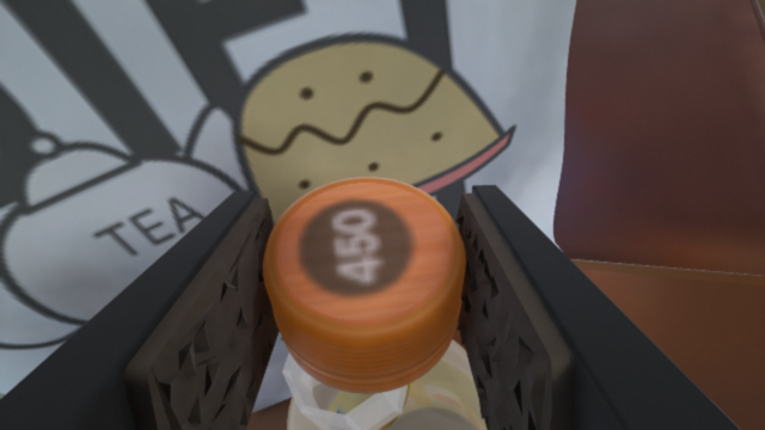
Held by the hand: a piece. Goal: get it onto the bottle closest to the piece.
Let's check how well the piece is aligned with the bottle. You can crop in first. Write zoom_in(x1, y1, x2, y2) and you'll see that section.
zoom_in(260, 10, 680, 430)
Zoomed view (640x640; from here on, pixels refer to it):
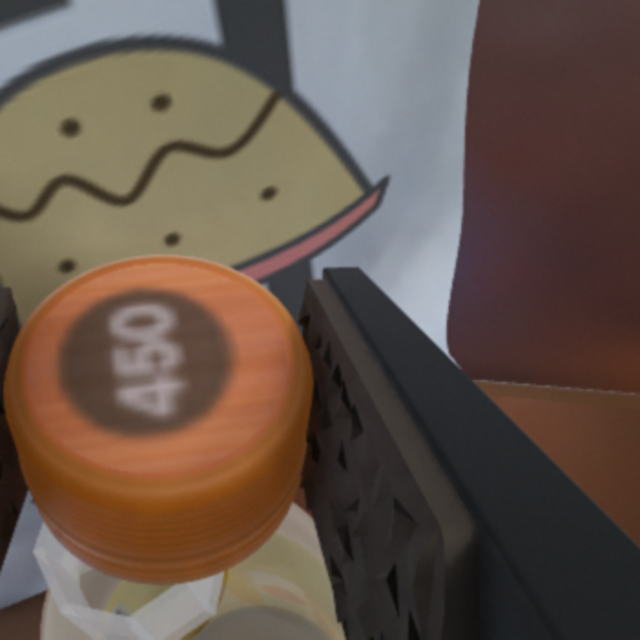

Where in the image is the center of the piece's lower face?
[165, 451]

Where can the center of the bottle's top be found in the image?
[121, 531]

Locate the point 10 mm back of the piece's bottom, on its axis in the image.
[161, 405]

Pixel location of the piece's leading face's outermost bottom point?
[162, 586]

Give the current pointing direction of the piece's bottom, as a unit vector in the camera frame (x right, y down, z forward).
[0.02, 0.64, 0.76]

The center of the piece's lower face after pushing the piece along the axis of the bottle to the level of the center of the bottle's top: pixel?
[201, 518]

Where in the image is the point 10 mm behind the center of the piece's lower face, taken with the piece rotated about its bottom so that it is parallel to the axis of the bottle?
[143, 409]

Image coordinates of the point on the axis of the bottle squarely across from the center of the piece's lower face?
[70, 467]

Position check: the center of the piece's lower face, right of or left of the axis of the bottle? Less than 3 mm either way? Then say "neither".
right

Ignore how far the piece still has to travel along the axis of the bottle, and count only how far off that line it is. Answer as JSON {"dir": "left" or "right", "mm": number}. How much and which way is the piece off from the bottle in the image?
{"dir": "right", "mm": 12}

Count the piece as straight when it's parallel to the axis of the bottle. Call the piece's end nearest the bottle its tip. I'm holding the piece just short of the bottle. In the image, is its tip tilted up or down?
Down

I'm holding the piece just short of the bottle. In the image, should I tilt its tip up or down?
Up

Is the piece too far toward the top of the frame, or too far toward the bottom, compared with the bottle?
Too far toward the top

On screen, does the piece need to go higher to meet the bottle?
No

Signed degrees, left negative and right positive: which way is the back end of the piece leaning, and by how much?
+11°

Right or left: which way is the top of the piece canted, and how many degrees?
Right, 11 degrees
